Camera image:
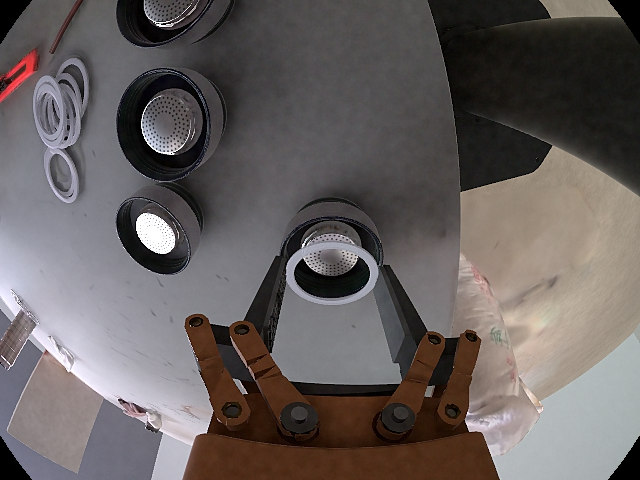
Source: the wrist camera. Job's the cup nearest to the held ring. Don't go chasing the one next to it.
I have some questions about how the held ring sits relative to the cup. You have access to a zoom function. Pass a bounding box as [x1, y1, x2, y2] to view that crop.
[230, 140, 430, 340]
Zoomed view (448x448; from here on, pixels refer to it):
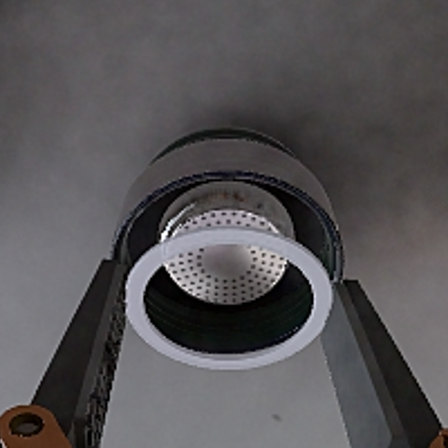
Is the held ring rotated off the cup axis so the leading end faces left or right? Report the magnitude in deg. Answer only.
1.4° right
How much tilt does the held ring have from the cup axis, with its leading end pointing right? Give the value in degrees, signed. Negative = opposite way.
1.4
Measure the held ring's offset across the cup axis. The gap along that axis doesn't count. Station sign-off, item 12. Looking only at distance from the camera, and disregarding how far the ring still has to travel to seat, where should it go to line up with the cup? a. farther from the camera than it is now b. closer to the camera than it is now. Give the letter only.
b
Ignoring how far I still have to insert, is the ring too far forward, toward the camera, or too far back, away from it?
It's too far back.
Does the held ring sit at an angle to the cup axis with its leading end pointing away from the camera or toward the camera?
toward
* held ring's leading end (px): (228, 303)
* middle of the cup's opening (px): (227, 274)
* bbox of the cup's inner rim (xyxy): [115, 177, 337, 351]
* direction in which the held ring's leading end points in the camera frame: [0.03, -0.64, 0.77]
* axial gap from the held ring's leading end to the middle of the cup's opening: 7.3 mm
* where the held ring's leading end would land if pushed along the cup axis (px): (228, 287)
